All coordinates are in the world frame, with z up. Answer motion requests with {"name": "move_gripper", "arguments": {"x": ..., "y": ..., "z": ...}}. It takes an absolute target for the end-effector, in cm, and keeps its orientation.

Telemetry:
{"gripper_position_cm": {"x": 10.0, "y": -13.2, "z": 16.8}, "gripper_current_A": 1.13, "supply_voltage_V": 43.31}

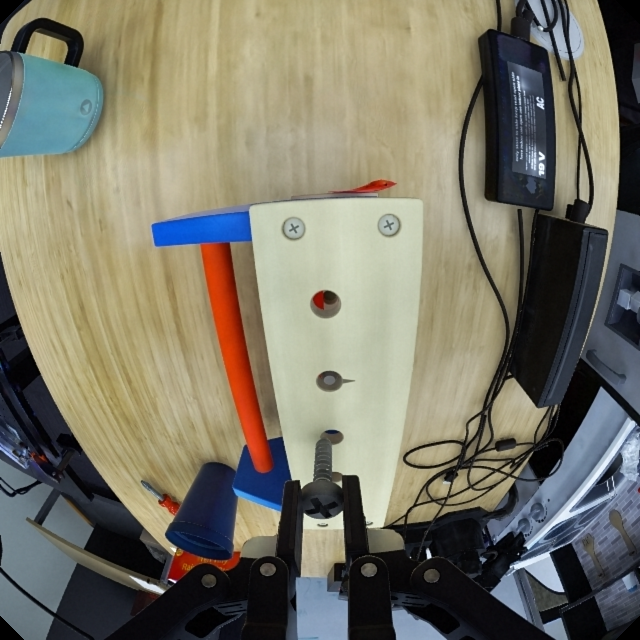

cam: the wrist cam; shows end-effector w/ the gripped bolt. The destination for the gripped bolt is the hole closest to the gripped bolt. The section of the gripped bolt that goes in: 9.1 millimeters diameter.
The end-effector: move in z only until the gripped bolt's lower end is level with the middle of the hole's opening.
{"name": "move_gripper", "arguments": {"x": 10.0, "y": -13.2, "z": 16.5}}

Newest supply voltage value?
43.31 V

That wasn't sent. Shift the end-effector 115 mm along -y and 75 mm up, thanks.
{"name": "move_gripper", "arguments": {"x": 10.0, "y": -24.7, "z": 24.3}}
